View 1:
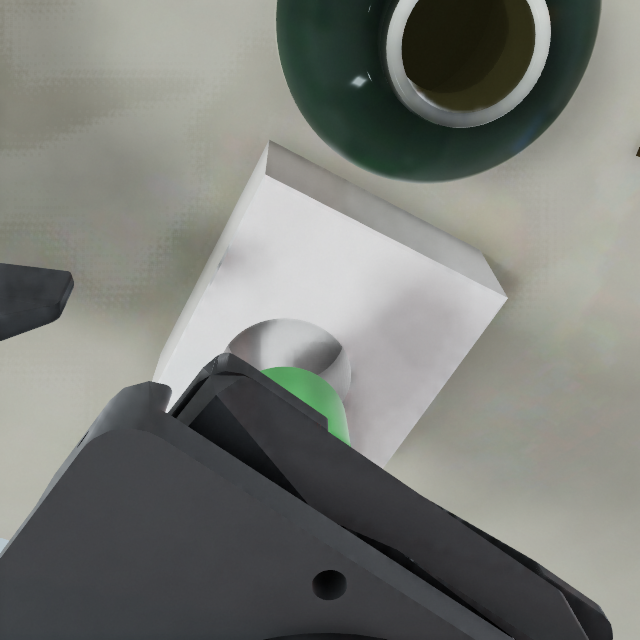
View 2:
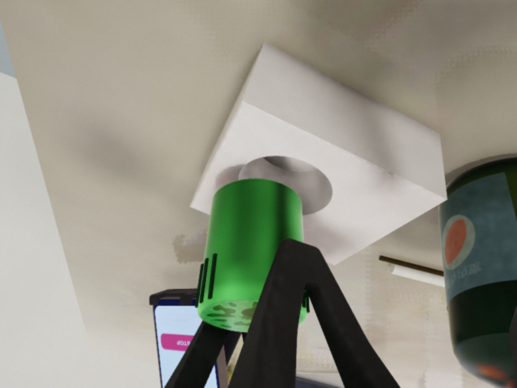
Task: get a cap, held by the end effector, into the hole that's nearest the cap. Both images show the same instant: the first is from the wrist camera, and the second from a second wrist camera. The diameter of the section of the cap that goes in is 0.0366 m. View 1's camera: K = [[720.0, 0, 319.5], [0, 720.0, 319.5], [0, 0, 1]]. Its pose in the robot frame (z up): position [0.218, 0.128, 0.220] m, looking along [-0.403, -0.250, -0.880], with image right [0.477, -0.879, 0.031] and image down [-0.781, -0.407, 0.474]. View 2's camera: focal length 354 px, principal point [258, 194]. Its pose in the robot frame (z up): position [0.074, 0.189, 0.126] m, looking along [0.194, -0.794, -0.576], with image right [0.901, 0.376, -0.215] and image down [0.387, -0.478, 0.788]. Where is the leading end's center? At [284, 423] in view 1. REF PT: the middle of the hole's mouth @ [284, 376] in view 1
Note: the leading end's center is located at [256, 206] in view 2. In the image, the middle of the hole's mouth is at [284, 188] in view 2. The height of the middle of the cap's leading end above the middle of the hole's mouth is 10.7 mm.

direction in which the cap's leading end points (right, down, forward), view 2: [0.03, -0.80, 0.60]
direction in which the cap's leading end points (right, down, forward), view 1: [-0.04, -0.31, 0.95]

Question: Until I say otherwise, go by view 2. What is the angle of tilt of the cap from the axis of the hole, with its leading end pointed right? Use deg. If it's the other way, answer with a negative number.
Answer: -10

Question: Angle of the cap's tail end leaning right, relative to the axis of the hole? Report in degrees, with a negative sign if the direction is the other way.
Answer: 10

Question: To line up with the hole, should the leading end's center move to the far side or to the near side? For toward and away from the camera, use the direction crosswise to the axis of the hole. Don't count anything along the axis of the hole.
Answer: near side

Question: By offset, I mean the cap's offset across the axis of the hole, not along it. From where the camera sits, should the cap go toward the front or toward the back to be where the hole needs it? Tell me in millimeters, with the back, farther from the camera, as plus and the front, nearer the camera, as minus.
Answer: -1.7 mm
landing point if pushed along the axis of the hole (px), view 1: [284, 402]
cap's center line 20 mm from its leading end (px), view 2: [254, 250]

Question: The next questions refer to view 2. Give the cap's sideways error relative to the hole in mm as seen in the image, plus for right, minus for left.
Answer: -9.4 mm

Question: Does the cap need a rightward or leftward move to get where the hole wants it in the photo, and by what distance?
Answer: Rightward, 9.4 mm

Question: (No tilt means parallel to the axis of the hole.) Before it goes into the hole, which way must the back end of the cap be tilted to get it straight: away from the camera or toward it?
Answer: The back end must be tilted 2° away from the camera.

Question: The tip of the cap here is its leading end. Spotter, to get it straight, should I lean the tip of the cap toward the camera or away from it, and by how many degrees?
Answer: Toward the camera, 2°
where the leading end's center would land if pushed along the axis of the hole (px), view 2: [262, 185]
